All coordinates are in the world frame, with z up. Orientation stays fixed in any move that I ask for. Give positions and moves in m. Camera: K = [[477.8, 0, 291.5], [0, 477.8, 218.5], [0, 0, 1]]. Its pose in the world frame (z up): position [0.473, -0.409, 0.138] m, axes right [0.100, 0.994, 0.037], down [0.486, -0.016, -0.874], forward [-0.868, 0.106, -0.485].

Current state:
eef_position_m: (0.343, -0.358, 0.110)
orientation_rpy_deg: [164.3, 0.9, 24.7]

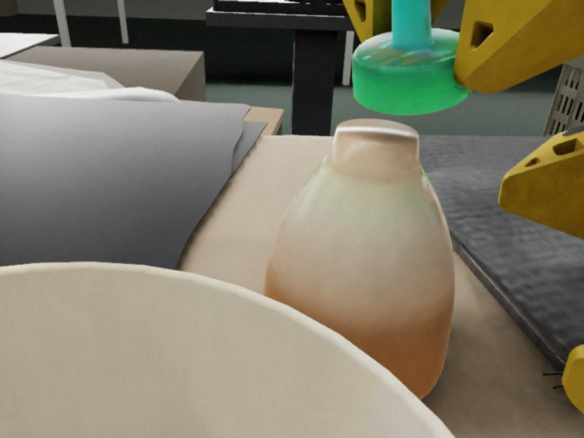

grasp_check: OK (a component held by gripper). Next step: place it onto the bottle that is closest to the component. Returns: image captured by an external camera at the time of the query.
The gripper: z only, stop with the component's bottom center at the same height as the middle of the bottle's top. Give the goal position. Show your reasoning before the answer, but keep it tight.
Now at (0.343, -0.358, 0.110)
Move by (0.000, 0.000, -0.013)
x: 0.343 + 0.000 = 0.343
y: -0.358 + 0.000 = -0.358
z: 0.110 - 0.013 = 0.097
So: (0.343, -0.358, 0.097)
